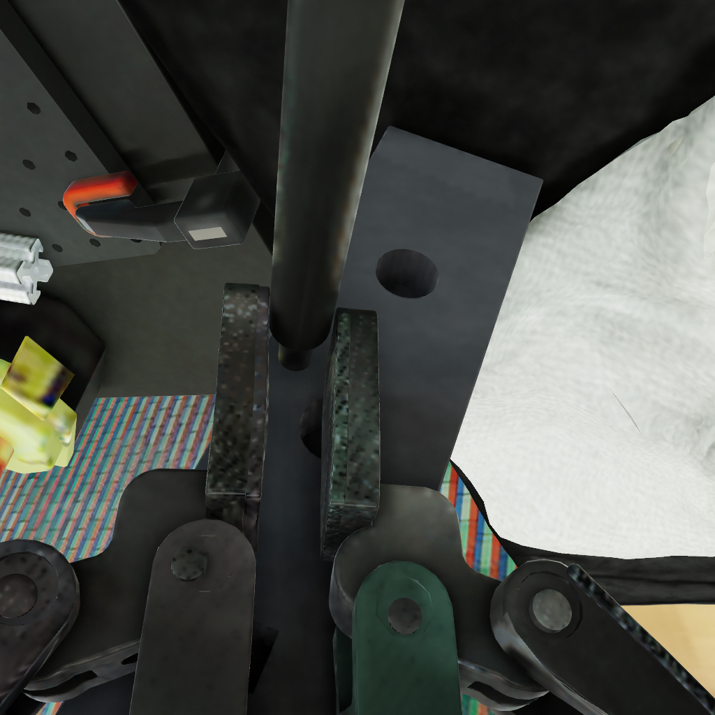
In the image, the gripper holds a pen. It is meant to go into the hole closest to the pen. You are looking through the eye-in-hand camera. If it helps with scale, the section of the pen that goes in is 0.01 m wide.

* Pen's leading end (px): (295, 356)
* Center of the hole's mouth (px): (336, 428)
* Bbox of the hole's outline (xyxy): [298, 396, 374, 462]
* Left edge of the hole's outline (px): (299, 422)
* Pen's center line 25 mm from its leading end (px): (305, 284)
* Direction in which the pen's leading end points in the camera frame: [-0.14, 0.42, 0.90]
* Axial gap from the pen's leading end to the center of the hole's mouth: 14.1 mm
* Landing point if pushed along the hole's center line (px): (291, 396)
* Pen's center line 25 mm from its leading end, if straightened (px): (305, 263)
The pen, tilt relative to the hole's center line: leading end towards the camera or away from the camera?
Away
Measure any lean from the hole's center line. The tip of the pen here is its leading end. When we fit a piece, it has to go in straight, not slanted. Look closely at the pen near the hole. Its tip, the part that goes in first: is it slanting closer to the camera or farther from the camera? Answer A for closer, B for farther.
B
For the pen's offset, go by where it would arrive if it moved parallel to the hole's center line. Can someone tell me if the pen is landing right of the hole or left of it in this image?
It's landing left of it.
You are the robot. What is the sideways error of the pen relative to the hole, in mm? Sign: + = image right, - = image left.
-9.7 mm
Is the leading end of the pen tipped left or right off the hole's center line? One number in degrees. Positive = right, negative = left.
-1
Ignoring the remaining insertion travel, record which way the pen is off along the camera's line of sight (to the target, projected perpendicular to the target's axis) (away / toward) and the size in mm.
Away, 5.4 mm
